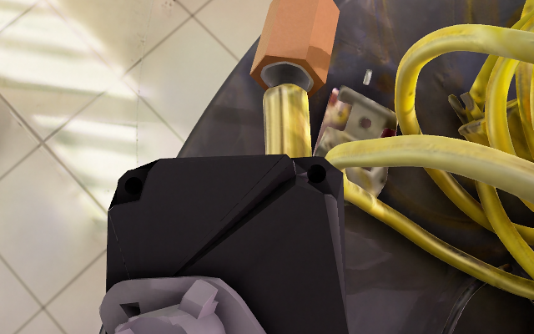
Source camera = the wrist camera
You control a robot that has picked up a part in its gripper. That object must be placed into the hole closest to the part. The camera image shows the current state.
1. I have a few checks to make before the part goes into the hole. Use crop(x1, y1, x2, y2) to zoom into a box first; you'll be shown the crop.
crop(230, 40, 360, 170)
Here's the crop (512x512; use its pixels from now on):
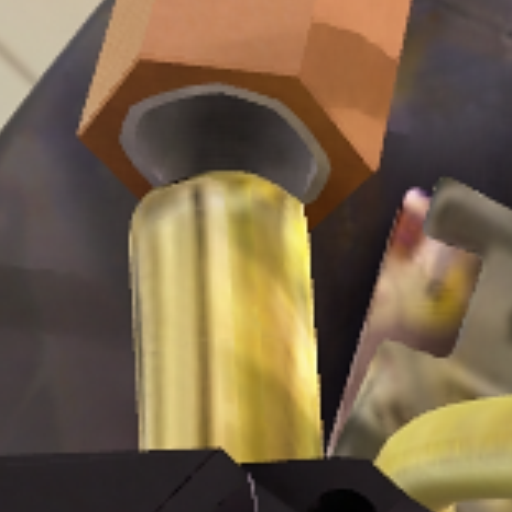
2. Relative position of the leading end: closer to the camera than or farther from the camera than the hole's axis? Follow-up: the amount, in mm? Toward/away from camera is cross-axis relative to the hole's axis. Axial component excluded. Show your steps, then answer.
Leading end at (214, 181), hole at (224, 154)
Gap along the axis ≈ 3.9 mm
Pushed straight in, it lands at (221, 152)
Its miss has a component of 1.9 px closer to the camera
Scale that way ≈ 5.85 px/mm
Offset = 1.9 / 5.85 = 0.3 mm
Answer: closer, 0.3 mm
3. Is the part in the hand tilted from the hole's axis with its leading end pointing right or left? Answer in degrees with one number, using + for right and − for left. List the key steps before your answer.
Leading end at (214, 181)
20 mm back along its center line: (226, 367)
If it were straight, that would be at (175, 341)
The difference has a component of 56.3 px right
At about 9.97 px/mm, that's 56.3 / 9.97 = 5.6 mm
Its rear end leans asin(5.6 / 20) = 16° that way, so its leading end points left
Answer: -16
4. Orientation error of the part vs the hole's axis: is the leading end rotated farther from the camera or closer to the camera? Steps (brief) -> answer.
If it were straight, the part would be seen about 54° from end-on
It's seen about 70° from end-on
Its rear end leans 70 - 54 = 16° farther from the camera, so its leading end points closer to the camera
Answer: closer
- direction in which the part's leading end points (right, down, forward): [-0.05, -0.98, 0.18]
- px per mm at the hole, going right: 9.5
